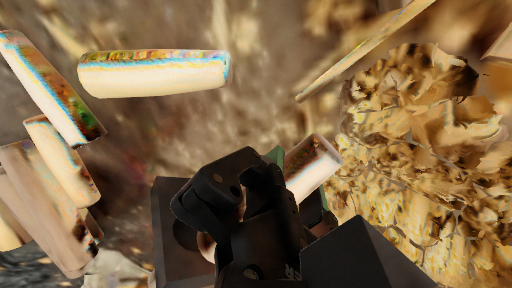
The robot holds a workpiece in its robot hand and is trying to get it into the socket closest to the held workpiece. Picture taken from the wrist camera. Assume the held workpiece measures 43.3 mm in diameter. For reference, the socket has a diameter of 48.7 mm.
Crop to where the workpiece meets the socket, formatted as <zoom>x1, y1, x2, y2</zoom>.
<zoom>160, 88, 360, 288</zoom>
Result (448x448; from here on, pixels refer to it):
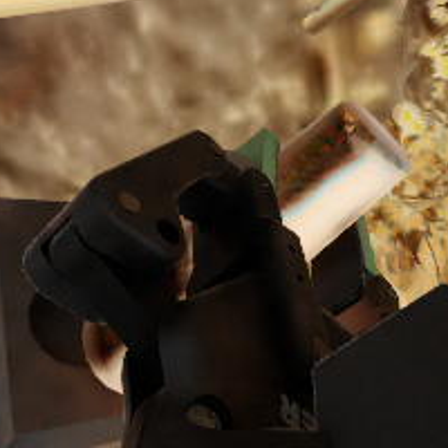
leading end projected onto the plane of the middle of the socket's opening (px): (115, 355)
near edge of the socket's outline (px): (50, 357)
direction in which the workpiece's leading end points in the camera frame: [-0.66, 0.66, 0.35]
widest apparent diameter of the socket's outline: 104 px
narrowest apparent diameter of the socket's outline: 90 px
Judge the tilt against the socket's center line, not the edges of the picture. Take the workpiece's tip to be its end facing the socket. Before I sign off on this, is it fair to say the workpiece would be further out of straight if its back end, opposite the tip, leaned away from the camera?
Yes
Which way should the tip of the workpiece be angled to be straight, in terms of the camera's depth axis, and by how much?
Away from the camera, 7°
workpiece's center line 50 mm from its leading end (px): (192, 287)
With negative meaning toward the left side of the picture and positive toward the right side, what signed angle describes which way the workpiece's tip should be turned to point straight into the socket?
+11°
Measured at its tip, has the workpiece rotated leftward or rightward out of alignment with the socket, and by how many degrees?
Leftward, 11°
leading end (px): (121, 347)
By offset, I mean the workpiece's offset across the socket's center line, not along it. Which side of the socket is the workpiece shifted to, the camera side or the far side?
The camera side, 6.1 mm.
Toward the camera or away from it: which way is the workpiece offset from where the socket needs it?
Toward
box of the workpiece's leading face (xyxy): [81, 303, 159, 396]
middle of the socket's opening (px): (80, 317)
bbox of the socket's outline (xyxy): [28, 274, 128, 367]
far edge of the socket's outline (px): (105, 283)
